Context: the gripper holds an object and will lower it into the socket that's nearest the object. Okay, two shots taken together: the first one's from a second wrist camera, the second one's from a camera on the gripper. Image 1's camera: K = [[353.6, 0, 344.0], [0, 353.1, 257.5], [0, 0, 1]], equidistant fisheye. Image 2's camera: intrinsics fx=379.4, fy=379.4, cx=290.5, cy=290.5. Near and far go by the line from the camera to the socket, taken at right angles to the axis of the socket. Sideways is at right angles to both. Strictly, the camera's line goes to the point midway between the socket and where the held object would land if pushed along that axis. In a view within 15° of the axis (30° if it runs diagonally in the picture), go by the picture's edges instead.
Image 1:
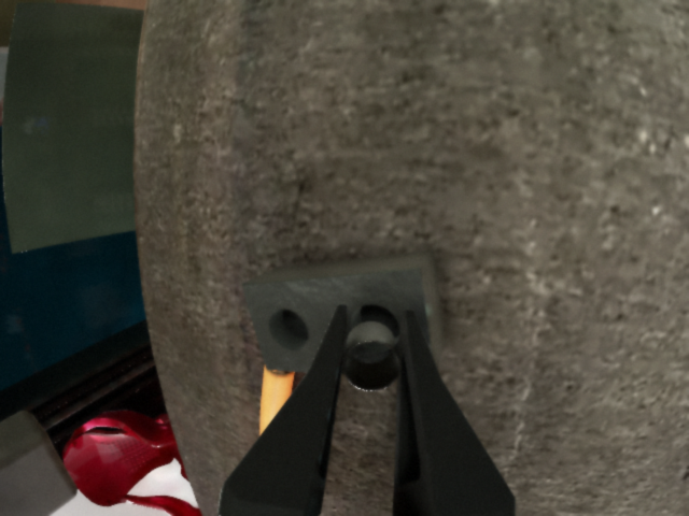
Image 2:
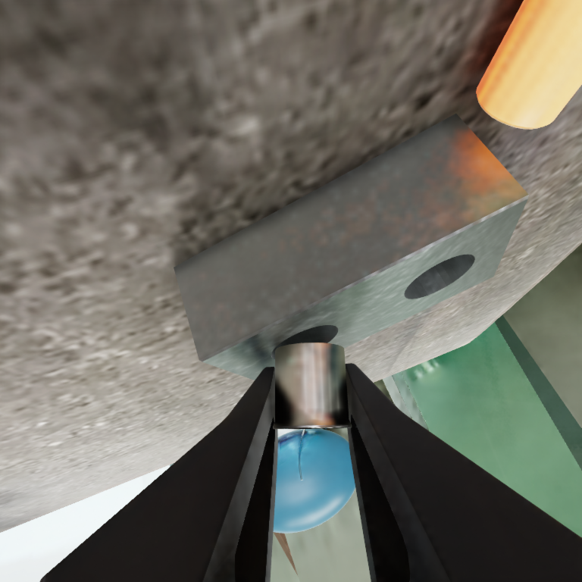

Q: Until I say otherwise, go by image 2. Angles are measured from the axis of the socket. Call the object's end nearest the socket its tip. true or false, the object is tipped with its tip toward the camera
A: true

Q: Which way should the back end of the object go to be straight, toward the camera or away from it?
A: Toward the camera, by 5°.

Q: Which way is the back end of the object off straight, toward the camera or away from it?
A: Away from the camera, by 5°.

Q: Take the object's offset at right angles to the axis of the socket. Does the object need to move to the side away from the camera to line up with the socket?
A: Yes

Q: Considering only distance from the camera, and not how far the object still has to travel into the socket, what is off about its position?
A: It is too close to the camera

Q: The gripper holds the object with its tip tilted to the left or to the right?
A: The tip is tilted to the right.

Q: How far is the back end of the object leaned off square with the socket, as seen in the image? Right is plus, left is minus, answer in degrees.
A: -21°

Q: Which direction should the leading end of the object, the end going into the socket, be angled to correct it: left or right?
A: left
